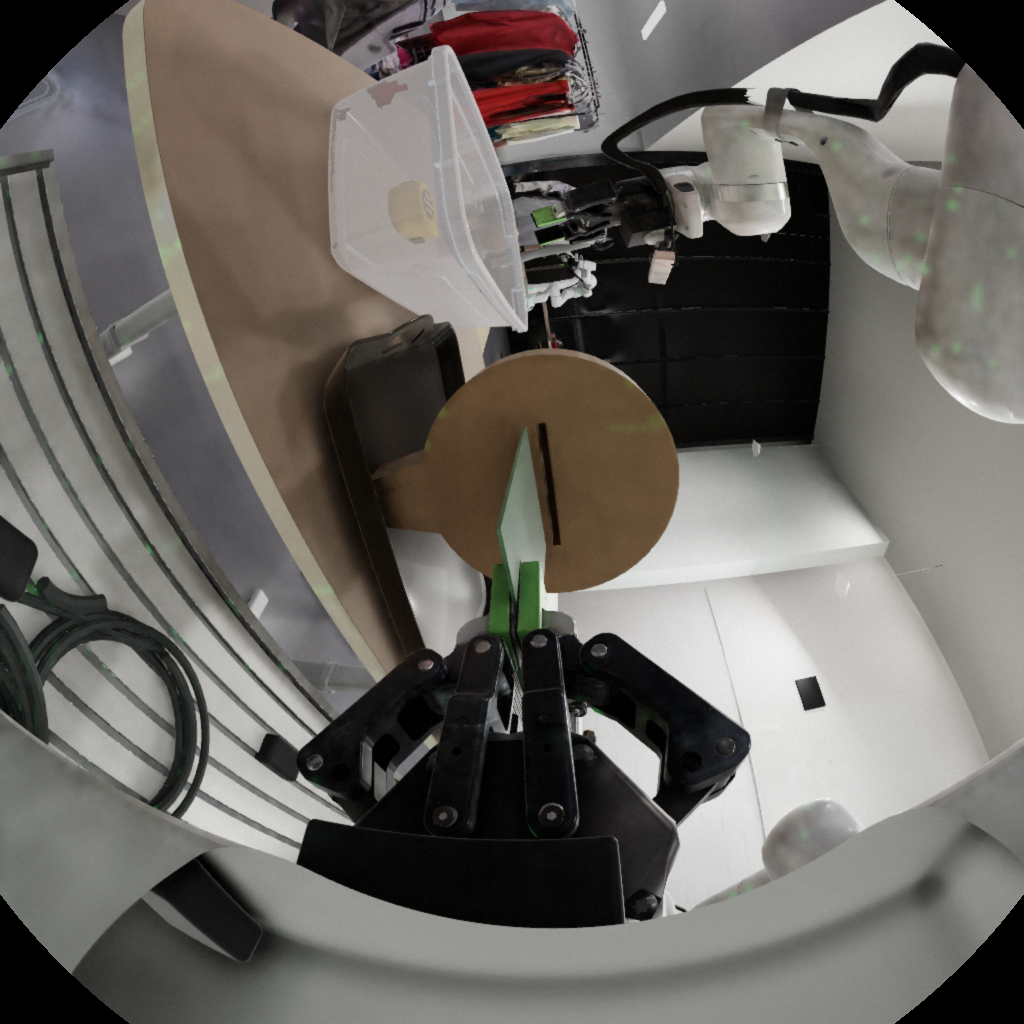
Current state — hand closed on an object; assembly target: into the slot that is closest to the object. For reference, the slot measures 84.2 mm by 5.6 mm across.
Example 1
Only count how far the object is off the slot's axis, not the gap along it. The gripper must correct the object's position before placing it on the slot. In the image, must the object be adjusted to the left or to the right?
To the right
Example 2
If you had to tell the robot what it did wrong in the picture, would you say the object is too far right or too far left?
I'd say it's too far left.
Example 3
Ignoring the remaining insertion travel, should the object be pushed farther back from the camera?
Yes.
